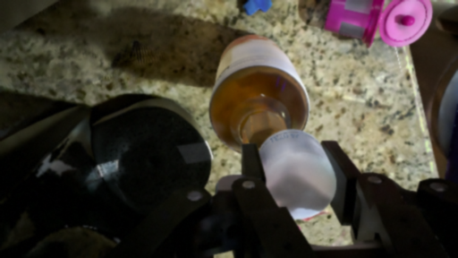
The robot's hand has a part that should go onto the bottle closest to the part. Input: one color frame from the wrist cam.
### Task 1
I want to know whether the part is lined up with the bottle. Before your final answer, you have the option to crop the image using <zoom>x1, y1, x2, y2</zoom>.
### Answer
<zoom>200, 30, 360, 190</zoom>
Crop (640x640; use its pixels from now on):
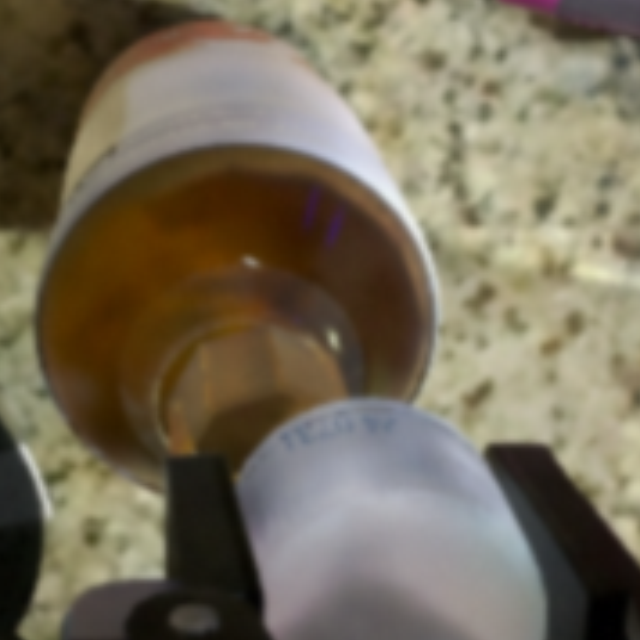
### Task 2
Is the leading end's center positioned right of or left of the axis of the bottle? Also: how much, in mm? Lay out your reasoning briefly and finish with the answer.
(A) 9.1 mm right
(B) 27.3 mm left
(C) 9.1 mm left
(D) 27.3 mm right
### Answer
Leading end at (362, 524), bottle at (272, 476)
Gap along the axis ≈ 21.4 mm
Pushed straight on, it lands at (340, 447)
Its miss has a component of 72.7 px right
Scale that way ≈ 7.97 px/mm
Offset = 72.7 / 7.97 = 9.1 mm
Final answer: A
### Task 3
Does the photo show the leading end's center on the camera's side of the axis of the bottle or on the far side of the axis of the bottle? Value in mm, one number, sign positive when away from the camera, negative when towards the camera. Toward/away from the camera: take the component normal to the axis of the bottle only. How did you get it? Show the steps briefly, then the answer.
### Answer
Leading end at (362, 524), bottle at (272, 476)
Gap along the axis ≈ 21.4 mm
Pushed straight on, it lands at (340, 447)
Its miss has a component of 13.4 px towards the camera
Scale that way ≈ 7.15 px/mm
Offset = 13.4 / 7.15 = 1.9 mm
Final answer: -1.9
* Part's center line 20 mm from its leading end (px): (385, 612)
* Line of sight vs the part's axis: 27°
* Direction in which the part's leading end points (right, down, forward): [0.04, -0.36, 0.93]
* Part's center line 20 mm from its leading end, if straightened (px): (389, 614)
